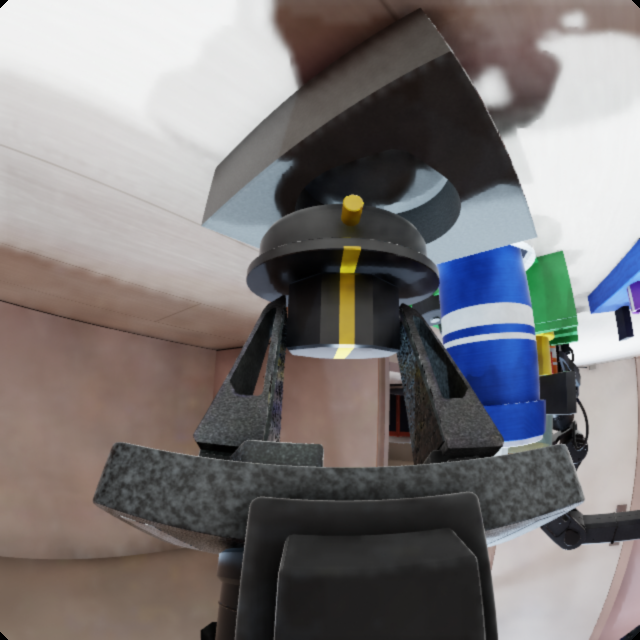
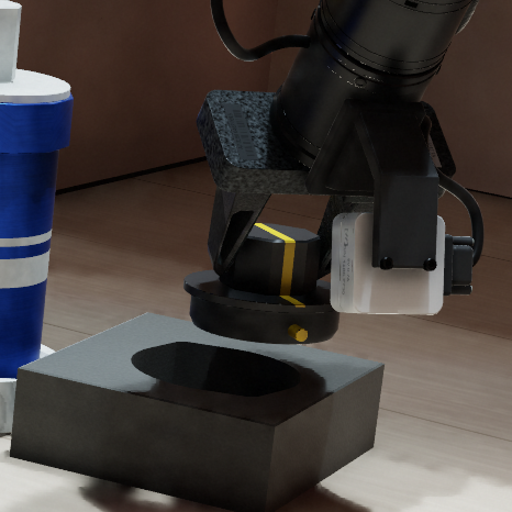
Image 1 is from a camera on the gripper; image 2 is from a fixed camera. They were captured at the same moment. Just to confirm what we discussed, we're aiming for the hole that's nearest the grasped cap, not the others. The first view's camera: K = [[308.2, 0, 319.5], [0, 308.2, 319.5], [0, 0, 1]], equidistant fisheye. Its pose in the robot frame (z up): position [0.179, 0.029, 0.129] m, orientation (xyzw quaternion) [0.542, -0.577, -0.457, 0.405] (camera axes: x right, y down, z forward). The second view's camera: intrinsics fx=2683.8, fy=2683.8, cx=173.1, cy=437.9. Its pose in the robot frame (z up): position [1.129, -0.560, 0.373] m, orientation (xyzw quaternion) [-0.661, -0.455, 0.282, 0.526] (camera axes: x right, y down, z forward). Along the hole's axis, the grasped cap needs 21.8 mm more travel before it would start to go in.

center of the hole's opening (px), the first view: (378, 216)
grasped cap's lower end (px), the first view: (343, 246)
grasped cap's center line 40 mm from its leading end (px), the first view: (342, 338)
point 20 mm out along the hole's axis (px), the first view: (381, 252)
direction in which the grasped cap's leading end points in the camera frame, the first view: [0.03, -0.98, 0.21]
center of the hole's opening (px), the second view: (216, 368)
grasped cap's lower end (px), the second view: (263, 328)
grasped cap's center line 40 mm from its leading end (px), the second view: (271, 244)
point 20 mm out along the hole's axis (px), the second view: (221, 327)
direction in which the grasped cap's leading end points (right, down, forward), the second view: [-0.09, 0.96, 0.25]
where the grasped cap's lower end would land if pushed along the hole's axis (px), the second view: (257, 373)
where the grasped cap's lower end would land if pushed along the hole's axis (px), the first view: (342, 205)
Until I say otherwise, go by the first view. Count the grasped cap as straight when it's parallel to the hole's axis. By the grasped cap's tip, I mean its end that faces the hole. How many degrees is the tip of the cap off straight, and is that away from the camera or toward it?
2.5°, toward the camera
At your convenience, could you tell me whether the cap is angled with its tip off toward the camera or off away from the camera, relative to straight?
Toward
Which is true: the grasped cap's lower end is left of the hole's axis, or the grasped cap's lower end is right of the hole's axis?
left
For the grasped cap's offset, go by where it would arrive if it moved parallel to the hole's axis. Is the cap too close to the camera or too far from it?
Too close
